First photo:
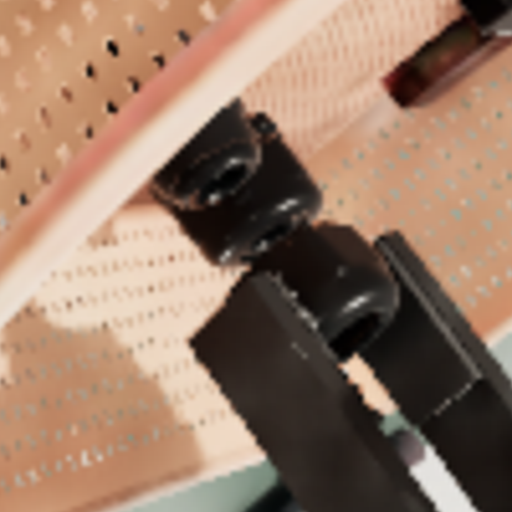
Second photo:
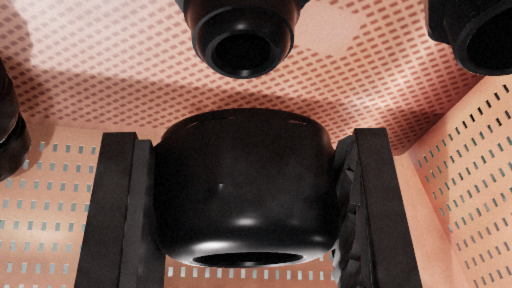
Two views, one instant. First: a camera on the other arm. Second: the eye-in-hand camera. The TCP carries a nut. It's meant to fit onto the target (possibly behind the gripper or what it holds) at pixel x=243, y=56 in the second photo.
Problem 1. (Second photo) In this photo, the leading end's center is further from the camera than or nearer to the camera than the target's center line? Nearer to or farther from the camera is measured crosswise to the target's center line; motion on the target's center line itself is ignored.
nearer

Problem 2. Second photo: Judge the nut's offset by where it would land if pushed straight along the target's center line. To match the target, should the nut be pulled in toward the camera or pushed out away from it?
Pushed out

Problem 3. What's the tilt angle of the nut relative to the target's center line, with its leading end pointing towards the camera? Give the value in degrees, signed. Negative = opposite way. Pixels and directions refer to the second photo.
+9

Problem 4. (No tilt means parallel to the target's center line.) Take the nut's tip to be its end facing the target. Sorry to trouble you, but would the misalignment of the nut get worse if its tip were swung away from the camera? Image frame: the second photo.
No

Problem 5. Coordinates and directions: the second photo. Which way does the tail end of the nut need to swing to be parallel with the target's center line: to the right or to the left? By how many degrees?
1° right
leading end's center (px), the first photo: x=279, y=272
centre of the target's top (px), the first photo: x=223, y=183
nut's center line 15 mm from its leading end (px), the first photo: x=318, y=311
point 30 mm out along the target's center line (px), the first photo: x=291, y=270
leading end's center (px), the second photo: x=245, y=142
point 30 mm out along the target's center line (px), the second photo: x=247, y=156
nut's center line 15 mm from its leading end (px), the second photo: x=247, y=206
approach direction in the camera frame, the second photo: [-0.04, -0.87, 0.49]
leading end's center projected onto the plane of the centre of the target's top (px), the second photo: x=242, y=47
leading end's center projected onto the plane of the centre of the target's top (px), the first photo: x=217, y=191
